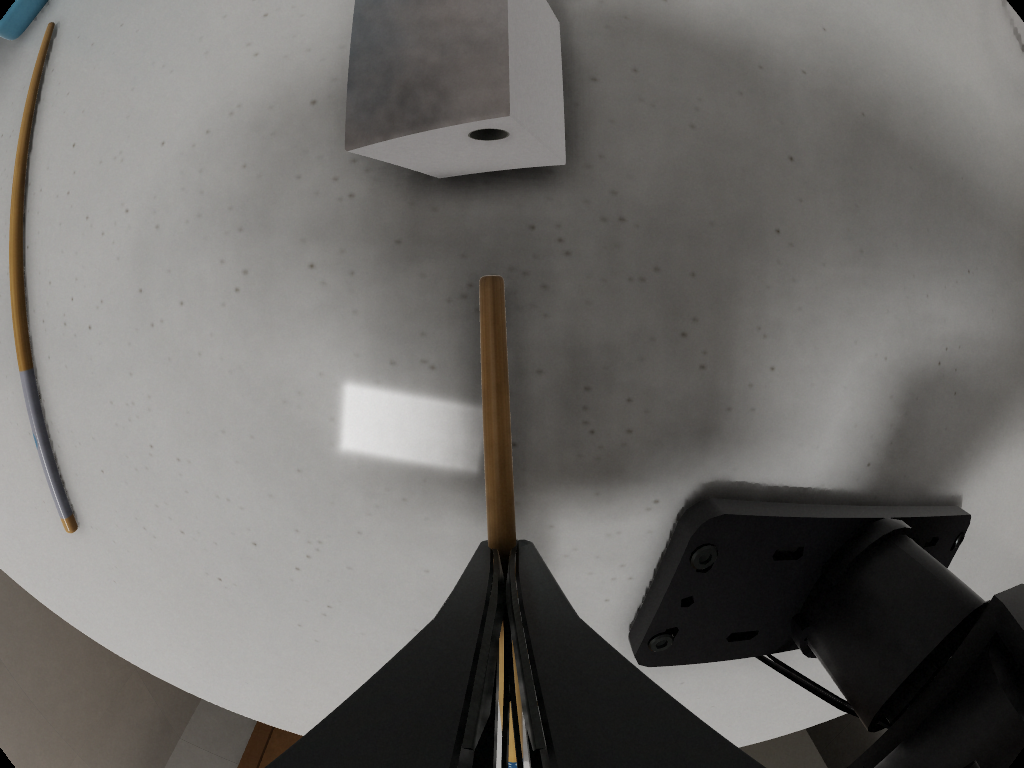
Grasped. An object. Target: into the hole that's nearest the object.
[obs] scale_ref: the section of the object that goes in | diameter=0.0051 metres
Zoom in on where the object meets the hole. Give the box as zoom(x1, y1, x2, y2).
zoom(280, 30, 730, 480)
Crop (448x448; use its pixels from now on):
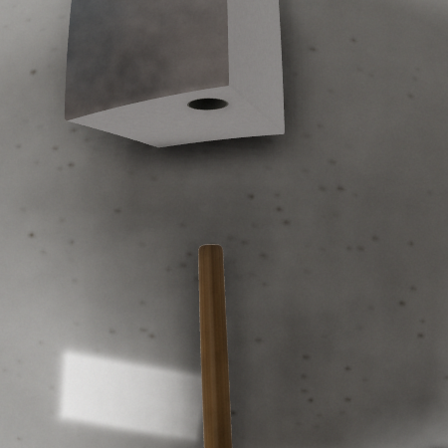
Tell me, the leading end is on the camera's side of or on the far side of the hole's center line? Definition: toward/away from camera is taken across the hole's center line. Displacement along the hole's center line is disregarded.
Camera's side
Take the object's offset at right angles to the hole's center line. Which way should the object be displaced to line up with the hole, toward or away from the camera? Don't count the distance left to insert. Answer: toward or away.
away
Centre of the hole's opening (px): (207, 104)
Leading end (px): (210, 244)
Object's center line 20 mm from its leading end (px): (214, 357)
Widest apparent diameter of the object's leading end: 25 px
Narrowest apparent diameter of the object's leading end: 1 px
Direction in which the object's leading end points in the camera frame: [-0.02, -0.95, -0.30]
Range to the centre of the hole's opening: 7.9 cm
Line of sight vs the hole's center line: 72.0 deg
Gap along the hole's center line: 25 mm
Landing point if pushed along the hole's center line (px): (207, 100)
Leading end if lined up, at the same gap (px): (210, 244)
